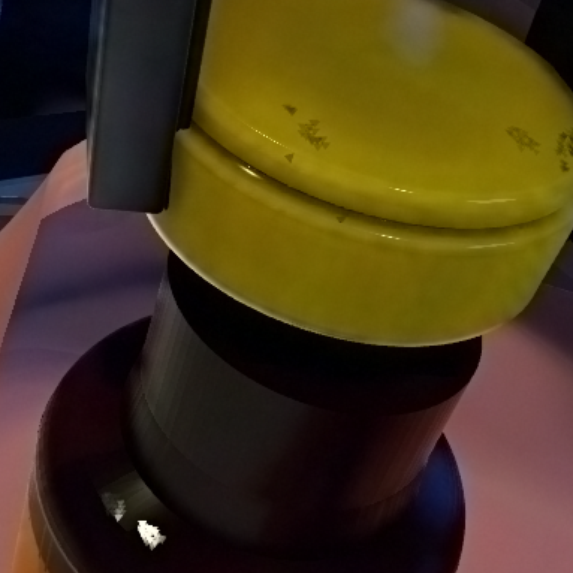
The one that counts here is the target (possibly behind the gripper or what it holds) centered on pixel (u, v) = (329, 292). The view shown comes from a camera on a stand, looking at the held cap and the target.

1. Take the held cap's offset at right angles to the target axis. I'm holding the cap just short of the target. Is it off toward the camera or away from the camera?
It's off away from the camera.
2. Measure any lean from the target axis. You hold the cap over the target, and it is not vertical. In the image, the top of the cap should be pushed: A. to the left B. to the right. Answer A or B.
B
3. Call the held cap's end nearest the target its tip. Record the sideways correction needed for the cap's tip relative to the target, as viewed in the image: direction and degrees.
Left, 3°
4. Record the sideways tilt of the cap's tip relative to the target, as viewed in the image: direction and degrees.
Right, 3°
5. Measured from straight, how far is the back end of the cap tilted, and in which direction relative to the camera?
2°, toward the camera
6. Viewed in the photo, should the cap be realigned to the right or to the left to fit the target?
Right
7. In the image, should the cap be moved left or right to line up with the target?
Right
